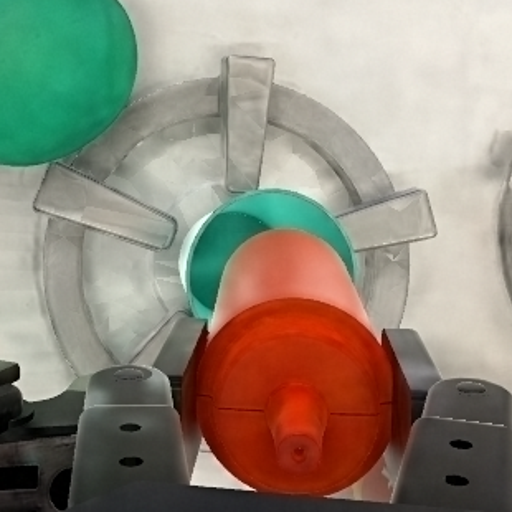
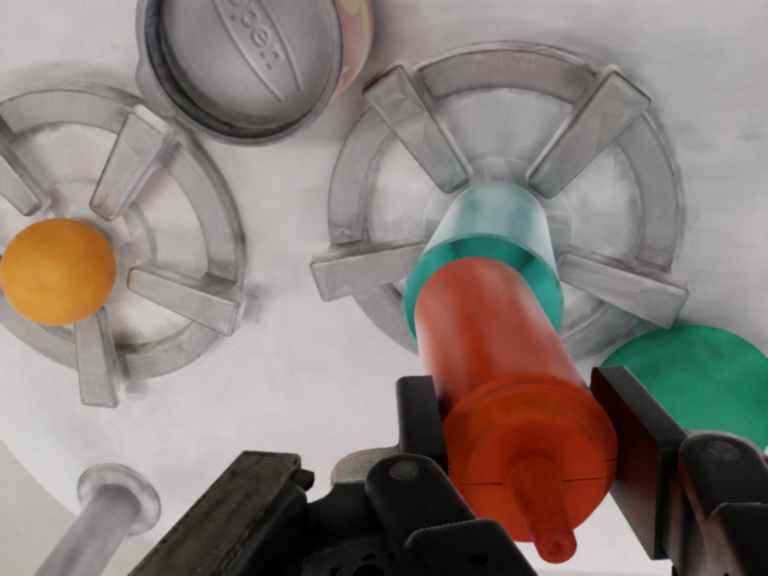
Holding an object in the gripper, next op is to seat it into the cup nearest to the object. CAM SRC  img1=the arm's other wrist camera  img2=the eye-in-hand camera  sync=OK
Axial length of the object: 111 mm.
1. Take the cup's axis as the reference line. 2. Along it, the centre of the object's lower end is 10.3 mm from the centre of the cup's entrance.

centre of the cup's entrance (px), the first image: [272, 276]
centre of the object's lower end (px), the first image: [285, 293]
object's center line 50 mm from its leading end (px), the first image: [290, 344]
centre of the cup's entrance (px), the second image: [481, 309]
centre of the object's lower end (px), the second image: [474, 313]
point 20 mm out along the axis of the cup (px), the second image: [476, 341]
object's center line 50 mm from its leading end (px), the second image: [499, 385]
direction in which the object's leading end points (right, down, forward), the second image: [-0.01, -0.30, 0.95]
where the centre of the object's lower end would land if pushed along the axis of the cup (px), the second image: [477, 298]
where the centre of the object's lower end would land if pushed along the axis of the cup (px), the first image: [277, 289]
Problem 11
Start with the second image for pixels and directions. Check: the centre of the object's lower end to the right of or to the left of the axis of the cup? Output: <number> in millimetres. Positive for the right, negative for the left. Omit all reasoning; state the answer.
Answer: -2
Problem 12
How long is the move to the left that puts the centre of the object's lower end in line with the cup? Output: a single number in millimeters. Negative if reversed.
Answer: -2
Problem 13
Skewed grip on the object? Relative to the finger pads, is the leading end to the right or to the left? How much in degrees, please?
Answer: right, 2 degrees
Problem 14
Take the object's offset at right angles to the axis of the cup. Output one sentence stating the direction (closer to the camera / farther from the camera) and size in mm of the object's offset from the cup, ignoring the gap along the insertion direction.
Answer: The object is 3 mm closer to the camera.
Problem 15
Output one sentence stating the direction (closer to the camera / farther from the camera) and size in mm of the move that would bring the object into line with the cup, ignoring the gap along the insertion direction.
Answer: Move it 3 mm farther from the camera.
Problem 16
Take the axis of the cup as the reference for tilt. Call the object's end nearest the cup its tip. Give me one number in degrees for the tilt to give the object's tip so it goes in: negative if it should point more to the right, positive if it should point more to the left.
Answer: -10°
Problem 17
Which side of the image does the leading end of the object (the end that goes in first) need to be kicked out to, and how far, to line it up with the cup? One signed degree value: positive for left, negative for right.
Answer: -10°
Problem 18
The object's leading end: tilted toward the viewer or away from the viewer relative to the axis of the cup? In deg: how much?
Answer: away, 9 degrees
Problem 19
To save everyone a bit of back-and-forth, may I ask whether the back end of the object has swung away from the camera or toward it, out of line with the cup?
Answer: Toward
